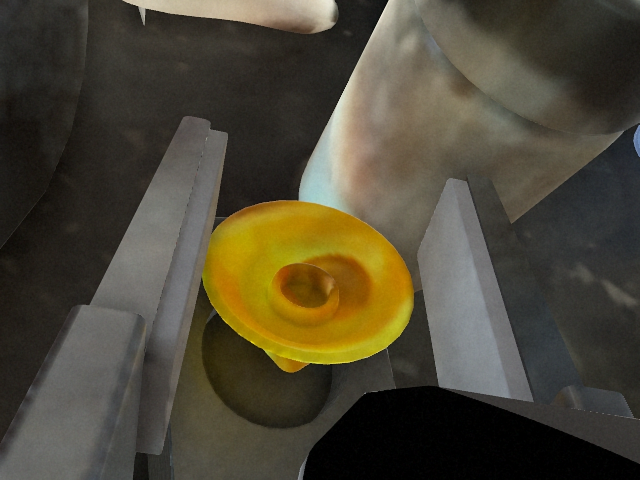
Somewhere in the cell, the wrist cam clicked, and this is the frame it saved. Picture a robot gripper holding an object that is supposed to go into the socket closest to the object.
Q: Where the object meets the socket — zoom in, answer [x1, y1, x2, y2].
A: [150, 190, 420, 460]
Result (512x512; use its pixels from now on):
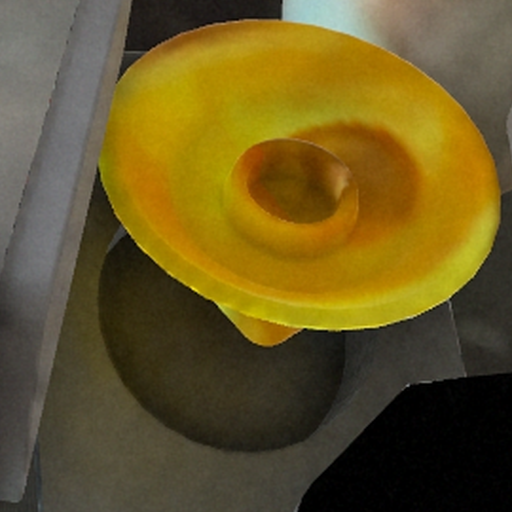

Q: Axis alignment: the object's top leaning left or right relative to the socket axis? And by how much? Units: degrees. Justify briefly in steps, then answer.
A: Leading end at (269, 269)
10 mm back along its center line: (289, 204)
If it were straight, that would be at (300, 234)
The difference has a component of 9.4 px left
At about 10.27 px/mm, that's 9.4 / 10.27 = 0.9 mm
Its top leans asin(0.9 / 10) = 5° that way, so its leading end points right
Final answer: Left, 5°

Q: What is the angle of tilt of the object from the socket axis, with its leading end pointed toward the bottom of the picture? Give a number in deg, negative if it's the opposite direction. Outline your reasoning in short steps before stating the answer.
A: Leading end at (269, 269)
10 mm back along its center line: (289, 204)
If it were straight, that would be at (300, 234)
The difference has a component of 30.9 px toward the top of the picture
At about 9.93 px/mm, that's 30.9 / 9.93 = 3.1 mm
Its top leans asin(3.1 / 10) = 18° that way, so its leading end points toward the bottom of the picture
Final answer: 18

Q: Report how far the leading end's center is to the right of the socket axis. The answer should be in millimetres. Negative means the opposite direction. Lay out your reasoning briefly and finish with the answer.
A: Leading end at (269, 269), socket at (243, 304)
Gap along the axis ≈ 4.7 mm
Pushed straight in, it lands at (256, 284)
Its miss has a component of 12.2 px right
Scale that way ≈ 9.49 px/mm
Offset = 12.2 / 9.49 = 1.3 mm
Final answer: 1.3

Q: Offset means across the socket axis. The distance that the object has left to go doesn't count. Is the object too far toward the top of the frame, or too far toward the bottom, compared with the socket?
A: Too far toward the top

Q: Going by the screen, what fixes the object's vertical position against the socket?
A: Bring it lower

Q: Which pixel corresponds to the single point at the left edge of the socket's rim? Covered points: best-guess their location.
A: (97, 288)

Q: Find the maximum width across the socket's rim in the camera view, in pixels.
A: 292 px

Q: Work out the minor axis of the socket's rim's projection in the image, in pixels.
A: 269 px

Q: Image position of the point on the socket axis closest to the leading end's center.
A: (256, 289)

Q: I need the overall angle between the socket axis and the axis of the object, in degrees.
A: 19°

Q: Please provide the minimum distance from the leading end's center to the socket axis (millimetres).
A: 2.6 mm
